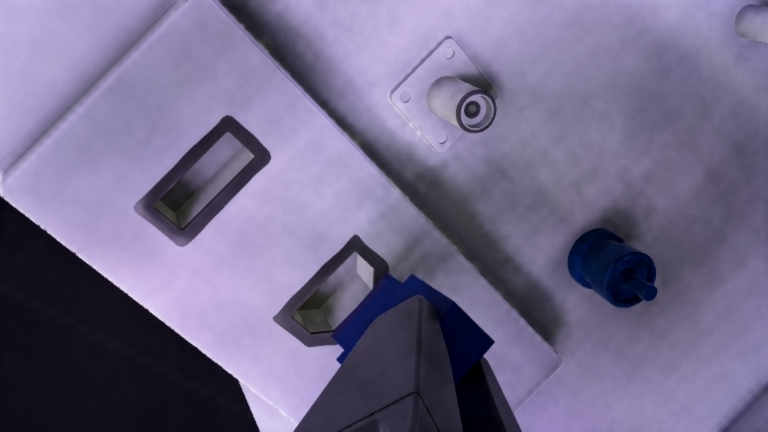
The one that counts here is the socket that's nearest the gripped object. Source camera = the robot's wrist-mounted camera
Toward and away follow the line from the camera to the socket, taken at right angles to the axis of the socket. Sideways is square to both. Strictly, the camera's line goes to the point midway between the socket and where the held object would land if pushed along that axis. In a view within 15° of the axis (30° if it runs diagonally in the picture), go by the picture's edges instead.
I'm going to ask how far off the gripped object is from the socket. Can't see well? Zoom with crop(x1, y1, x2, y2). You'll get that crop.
crop(280, 180, 500, 400)
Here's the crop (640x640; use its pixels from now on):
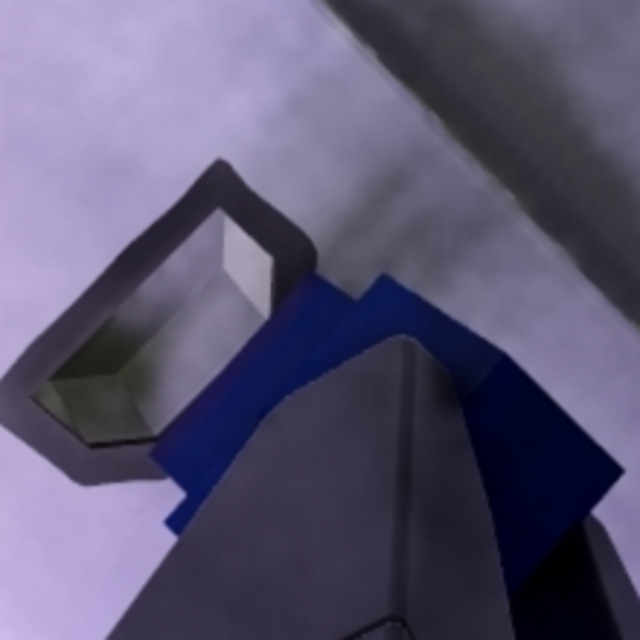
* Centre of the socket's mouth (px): (171, 341)
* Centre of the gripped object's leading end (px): (267, 396)
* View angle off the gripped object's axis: 31°
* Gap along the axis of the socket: 8 mm
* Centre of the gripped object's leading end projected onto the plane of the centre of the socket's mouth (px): (228, 345)

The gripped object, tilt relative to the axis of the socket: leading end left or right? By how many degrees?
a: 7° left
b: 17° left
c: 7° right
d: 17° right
a

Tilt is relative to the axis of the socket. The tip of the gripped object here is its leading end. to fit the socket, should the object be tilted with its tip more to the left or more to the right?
right

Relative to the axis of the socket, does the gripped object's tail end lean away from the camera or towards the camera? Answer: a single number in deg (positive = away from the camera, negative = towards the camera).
-1

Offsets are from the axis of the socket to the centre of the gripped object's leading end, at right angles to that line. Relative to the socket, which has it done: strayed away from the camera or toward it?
away

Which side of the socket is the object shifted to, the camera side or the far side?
The far side, 3 mm.

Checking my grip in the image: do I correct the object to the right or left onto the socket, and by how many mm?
Left, 3 mm

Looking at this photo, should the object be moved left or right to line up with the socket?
It should be moved left.
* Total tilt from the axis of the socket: 7°
